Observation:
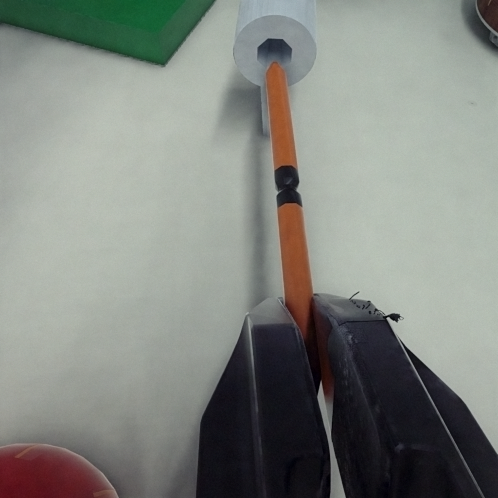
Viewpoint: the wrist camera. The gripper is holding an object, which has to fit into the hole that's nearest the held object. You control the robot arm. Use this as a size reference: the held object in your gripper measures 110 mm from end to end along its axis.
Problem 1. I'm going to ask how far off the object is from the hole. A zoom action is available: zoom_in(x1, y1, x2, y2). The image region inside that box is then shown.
zoom_in(220, 20, 340, 140)
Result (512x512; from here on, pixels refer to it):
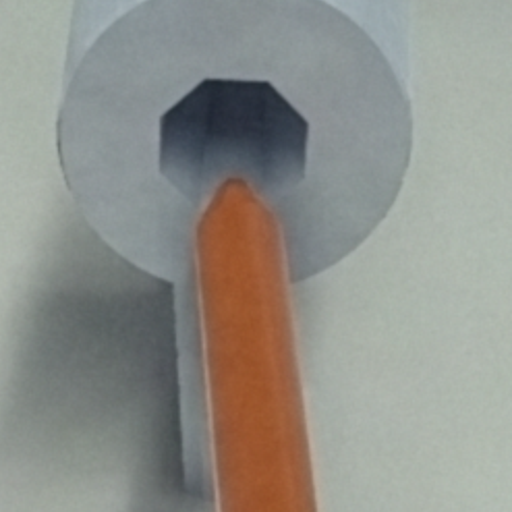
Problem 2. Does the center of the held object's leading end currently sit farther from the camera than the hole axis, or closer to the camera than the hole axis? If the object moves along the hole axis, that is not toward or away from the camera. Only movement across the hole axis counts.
Farther
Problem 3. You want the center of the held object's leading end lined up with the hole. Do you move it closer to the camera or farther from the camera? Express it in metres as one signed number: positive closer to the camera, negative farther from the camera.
0.0036
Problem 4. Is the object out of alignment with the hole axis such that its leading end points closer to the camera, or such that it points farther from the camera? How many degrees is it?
1° farther
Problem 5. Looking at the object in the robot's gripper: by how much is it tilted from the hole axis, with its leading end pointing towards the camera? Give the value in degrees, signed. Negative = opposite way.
-1
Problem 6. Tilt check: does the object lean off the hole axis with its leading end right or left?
Left
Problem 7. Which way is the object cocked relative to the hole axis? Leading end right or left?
Left
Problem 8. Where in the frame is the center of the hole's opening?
(232, 148)
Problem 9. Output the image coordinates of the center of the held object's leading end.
(233, 192)
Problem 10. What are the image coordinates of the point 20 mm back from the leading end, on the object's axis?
(251, 361)
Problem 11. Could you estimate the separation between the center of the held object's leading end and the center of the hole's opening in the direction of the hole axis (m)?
0.0004
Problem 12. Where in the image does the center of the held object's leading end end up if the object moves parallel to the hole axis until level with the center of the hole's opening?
(233, 188)
